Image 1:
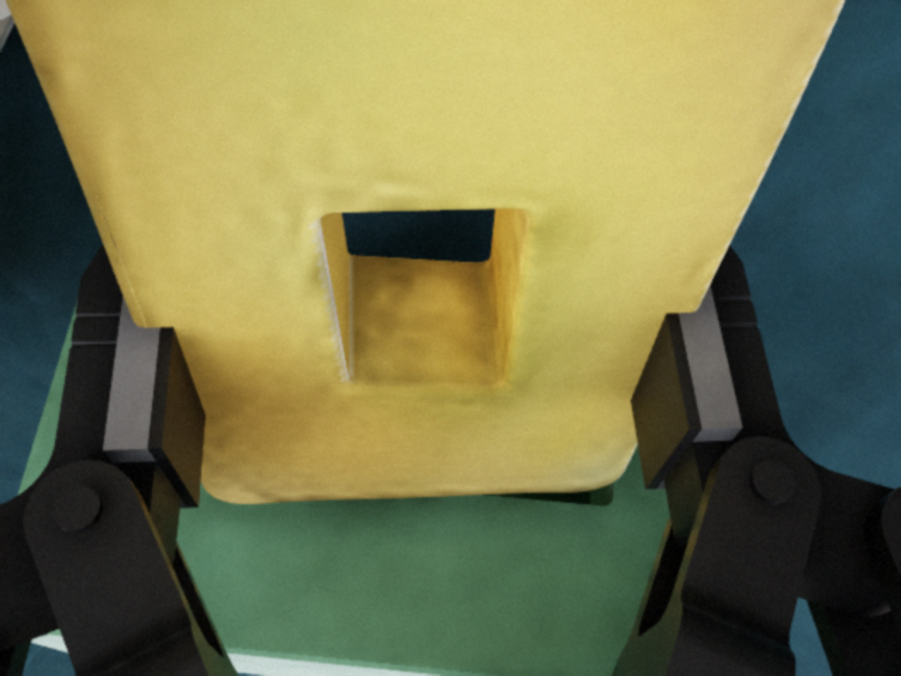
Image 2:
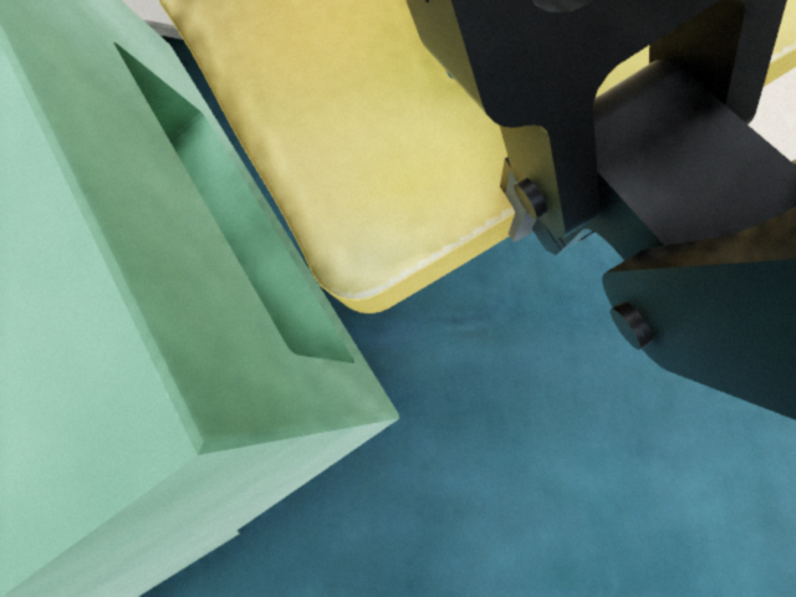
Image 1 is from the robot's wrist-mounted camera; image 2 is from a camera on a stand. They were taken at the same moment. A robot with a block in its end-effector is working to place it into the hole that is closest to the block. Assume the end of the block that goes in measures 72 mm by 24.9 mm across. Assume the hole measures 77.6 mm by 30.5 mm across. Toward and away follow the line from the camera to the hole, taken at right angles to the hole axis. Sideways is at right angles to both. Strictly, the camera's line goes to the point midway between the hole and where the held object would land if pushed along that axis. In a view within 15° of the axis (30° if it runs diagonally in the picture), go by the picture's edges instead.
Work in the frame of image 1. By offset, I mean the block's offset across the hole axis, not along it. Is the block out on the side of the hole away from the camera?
No
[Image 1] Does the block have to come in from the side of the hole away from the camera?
No
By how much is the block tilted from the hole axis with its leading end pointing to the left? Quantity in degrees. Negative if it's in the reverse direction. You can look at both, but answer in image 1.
4.8
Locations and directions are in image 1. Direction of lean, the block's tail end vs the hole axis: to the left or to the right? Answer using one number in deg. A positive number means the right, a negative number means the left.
4.8
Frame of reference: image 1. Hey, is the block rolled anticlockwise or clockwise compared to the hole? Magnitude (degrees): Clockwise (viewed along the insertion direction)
anticlockwise, 9.2°
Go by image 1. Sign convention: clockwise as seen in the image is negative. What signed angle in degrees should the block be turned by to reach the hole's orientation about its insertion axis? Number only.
-9.2
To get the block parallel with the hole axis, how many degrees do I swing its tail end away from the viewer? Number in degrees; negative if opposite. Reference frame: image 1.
-8.5
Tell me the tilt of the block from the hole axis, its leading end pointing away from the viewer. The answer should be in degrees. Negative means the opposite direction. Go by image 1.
-8.5
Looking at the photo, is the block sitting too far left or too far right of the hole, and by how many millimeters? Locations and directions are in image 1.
Too far left, 1.2 mm
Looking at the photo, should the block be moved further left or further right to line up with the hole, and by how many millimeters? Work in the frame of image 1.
Further right, 1.2 mm
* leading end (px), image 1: (414, 438)
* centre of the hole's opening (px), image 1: (417, 413)
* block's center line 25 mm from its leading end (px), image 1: (417, 365)
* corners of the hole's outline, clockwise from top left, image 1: (240, 327), (616, 359), (613, 506), (209, 469)
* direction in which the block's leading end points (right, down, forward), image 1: [-0.05, 0.56, 0.83]
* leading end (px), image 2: (254, 162)
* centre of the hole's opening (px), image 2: (237, 205)
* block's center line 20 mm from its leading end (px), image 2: (345, 109)
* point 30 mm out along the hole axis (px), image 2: (351, 116)
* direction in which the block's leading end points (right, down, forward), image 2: [-0.86, 0.51, -0.02]
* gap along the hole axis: 10.1 mm
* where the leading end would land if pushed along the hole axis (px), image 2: (214, 194)
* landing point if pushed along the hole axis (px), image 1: (417, 455)
